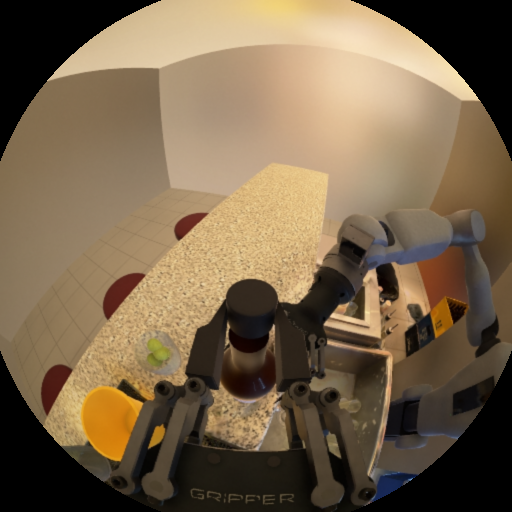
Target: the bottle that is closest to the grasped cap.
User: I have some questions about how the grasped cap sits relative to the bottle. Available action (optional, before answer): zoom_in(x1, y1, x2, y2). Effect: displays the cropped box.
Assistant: zoom_in(190, 270, 290, 370)
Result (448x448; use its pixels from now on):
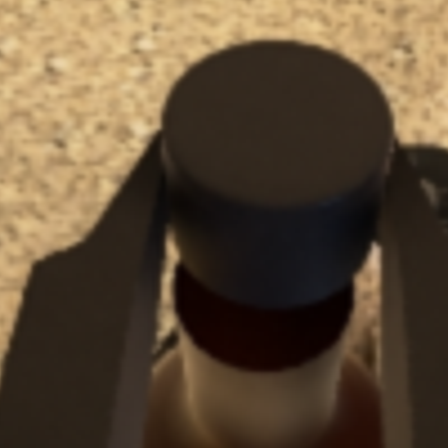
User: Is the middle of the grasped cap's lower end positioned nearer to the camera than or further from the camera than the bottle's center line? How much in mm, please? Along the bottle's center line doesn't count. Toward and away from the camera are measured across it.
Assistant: 8 mm further
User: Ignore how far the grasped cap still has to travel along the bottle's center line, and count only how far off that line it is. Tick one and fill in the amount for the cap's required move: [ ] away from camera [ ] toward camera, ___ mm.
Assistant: Toward camera, 8 mm
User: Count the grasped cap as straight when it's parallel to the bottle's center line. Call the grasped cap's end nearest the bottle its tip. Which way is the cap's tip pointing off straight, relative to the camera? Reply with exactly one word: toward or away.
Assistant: toward
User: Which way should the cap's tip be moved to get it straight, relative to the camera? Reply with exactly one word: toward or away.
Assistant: away
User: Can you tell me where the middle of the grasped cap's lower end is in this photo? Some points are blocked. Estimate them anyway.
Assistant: (273,220)
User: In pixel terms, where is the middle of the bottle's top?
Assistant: (264,284)
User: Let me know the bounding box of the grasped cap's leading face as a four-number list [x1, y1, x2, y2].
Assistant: [171, 145, 376, 307]
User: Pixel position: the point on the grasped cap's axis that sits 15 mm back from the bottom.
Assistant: (276,156)
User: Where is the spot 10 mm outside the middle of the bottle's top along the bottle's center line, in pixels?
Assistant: (264,256)
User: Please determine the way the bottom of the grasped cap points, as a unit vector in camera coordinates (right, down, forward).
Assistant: [-0.04, 0.83, 0.56]
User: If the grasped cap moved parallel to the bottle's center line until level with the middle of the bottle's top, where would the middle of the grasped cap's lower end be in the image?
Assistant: (273,236)
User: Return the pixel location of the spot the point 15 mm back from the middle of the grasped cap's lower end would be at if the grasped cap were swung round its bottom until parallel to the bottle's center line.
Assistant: (275,170)
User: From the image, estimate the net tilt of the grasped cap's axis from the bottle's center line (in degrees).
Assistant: 9
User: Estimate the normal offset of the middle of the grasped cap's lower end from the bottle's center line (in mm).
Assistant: 8
